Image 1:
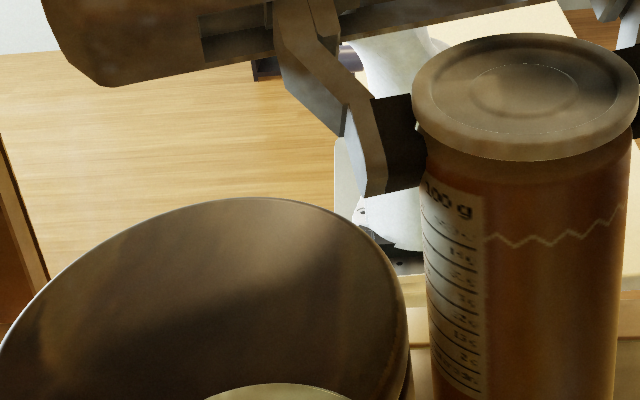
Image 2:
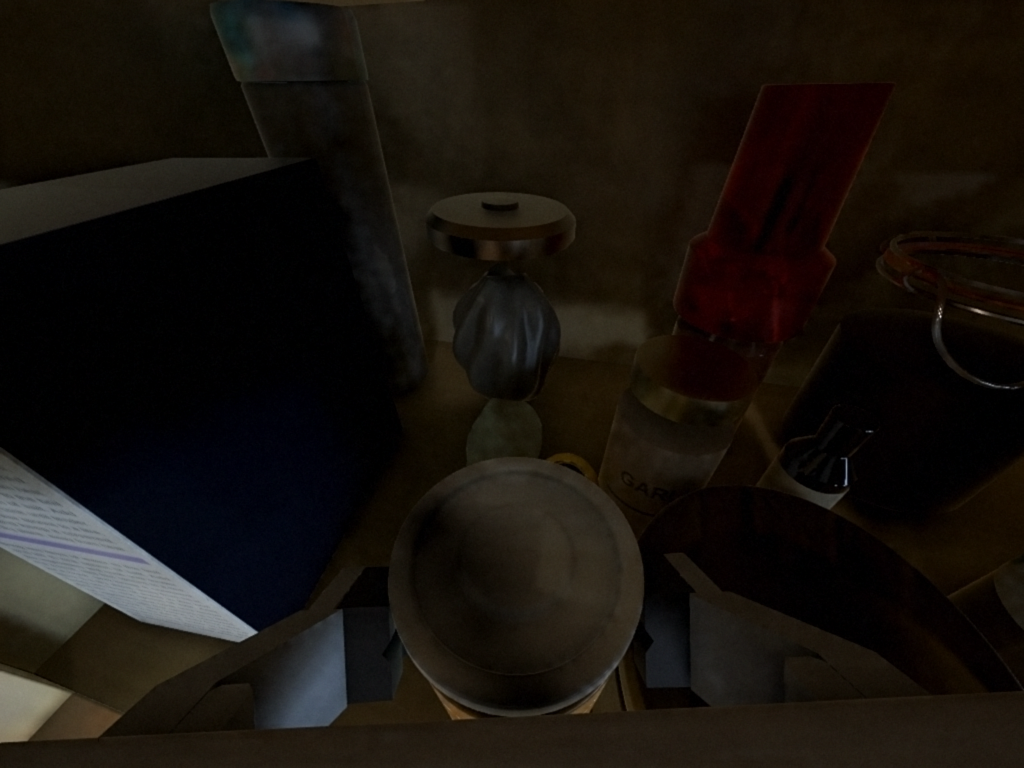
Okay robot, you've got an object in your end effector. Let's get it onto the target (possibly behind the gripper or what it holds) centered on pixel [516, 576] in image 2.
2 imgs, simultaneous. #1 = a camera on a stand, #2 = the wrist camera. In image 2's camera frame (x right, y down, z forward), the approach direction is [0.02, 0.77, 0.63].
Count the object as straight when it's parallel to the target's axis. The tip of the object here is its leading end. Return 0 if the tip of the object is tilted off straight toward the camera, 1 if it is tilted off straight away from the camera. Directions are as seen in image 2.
0
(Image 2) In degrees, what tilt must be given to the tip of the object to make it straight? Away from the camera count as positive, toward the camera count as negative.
+4°
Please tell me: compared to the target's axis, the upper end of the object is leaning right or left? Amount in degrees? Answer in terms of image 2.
0 degrees
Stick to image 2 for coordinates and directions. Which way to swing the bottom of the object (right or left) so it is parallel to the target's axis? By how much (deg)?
0 degrees
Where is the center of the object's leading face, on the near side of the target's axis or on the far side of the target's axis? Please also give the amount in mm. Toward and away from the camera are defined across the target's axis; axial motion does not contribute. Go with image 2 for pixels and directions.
Far side, 0.2 mm
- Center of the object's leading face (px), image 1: (522, 100)
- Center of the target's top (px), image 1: (521, 128)
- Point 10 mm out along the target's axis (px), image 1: (521, 89)
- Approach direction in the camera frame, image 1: [0.12, 0.83, 0.54]
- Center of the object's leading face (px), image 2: (515, 559)
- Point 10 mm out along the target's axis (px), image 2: (516, 554)
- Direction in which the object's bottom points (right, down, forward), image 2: [0.01, 0.81, 0.58]
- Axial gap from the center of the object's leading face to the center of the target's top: 7.4 mm
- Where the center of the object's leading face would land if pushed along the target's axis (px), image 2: (516, 575)
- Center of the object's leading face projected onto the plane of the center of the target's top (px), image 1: (522, 129)
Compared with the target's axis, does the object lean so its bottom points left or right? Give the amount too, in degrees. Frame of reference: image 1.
Left, 1 degree
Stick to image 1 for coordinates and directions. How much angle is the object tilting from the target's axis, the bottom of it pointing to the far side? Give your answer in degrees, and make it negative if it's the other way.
3
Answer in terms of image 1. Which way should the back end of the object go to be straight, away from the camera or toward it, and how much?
Away from the camera, 3 degrees.
